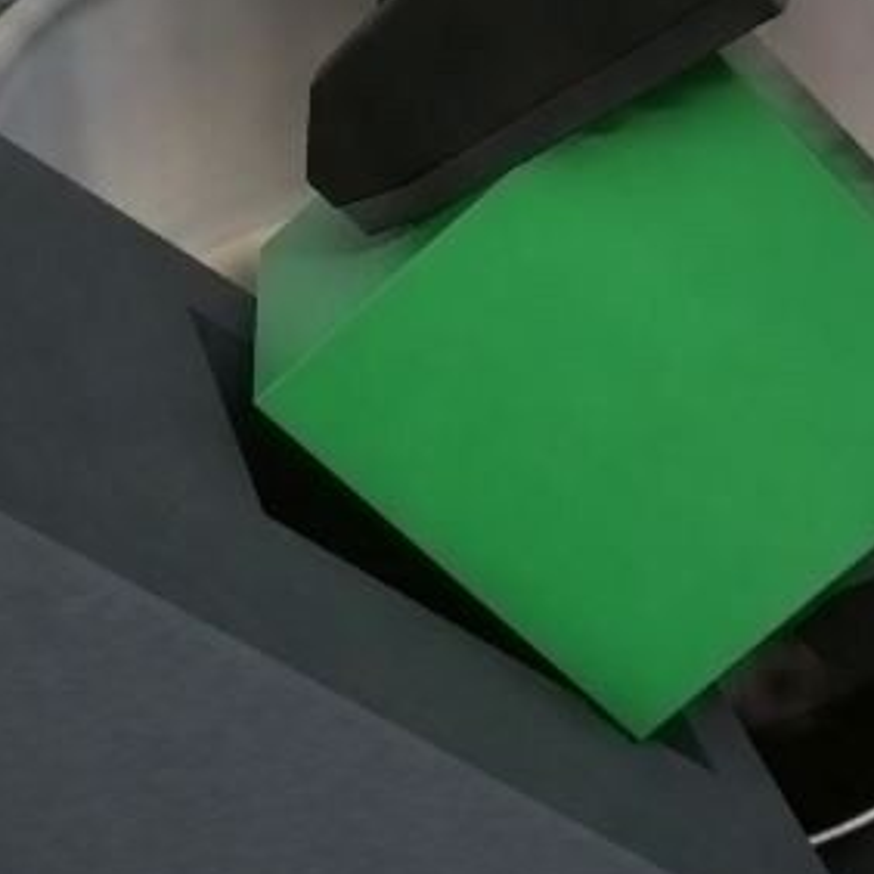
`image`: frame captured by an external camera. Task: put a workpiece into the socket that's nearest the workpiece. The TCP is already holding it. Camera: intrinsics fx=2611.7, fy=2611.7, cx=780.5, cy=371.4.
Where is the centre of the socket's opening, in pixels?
(451, 539)
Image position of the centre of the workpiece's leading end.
(445, 490)
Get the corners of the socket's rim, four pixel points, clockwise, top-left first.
(186, 304), (596, 558), (718, 776), (264, 514)
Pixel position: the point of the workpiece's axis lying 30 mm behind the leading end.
(760, 215)
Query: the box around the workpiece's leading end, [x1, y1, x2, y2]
[251, 247, 641, 743]
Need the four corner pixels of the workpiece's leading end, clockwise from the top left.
(258, 247), (603, 560), (641, 743), (251, 403)
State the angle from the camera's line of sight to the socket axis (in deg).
74.5 degrees
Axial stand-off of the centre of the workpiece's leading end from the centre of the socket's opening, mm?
4 mm
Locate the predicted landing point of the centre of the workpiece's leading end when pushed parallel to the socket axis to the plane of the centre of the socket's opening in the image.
(412, 529)
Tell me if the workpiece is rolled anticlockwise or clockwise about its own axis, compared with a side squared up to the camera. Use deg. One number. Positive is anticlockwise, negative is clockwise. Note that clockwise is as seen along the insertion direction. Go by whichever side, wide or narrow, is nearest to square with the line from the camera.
22.3
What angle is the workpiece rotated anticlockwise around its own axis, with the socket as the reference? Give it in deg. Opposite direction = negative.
-10.2
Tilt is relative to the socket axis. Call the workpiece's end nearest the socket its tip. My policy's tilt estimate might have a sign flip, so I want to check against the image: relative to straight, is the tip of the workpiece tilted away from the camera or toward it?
The tip is tilted away from the camera.
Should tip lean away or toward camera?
toward
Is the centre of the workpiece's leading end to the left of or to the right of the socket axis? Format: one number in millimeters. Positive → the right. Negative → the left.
-3
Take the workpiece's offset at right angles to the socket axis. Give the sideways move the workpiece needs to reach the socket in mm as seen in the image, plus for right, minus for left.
+3 mm
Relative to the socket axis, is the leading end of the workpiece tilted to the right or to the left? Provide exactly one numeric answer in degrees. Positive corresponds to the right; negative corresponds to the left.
-8.1
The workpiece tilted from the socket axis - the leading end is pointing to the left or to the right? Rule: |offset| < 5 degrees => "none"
Left
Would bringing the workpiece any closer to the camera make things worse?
Yes
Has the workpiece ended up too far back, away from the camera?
No
